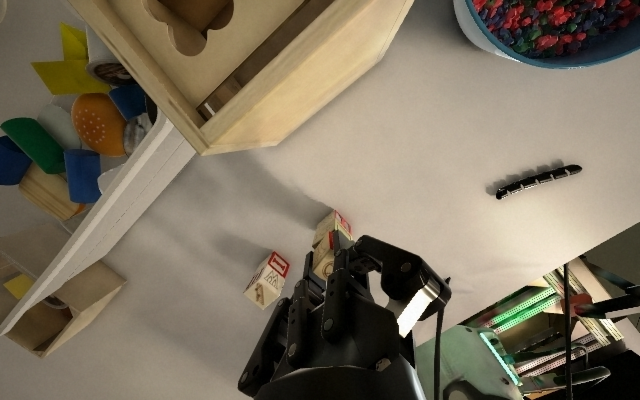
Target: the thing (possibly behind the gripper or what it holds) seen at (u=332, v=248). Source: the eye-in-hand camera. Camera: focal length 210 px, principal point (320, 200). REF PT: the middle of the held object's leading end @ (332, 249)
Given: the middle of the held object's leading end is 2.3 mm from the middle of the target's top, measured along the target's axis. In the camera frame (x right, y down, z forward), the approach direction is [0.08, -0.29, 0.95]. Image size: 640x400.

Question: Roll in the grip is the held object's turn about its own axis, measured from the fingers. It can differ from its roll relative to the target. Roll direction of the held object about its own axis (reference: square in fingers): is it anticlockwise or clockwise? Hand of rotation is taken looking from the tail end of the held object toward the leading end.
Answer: anticlockwise

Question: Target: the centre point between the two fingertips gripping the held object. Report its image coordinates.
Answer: (328, 248)

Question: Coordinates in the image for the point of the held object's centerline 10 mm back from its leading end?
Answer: (333, 255)

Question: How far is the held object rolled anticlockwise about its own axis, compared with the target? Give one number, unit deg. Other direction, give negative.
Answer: 15

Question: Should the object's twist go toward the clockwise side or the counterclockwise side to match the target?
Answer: clockwise

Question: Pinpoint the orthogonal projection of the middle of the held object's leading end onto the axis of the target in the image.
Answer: (332, 249)

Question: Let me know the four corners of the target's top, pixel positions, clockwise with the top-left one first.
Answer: (311, 246), (334, 228), (354, 249), (330, 266)

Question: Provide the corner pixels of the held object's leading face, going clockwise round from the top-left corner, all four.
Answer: (328, 230), (354, 245), (336, 266), (312, 253)

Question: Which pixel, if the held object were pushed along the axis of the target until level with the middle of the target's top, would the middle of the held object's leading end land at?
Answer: (332, 247)
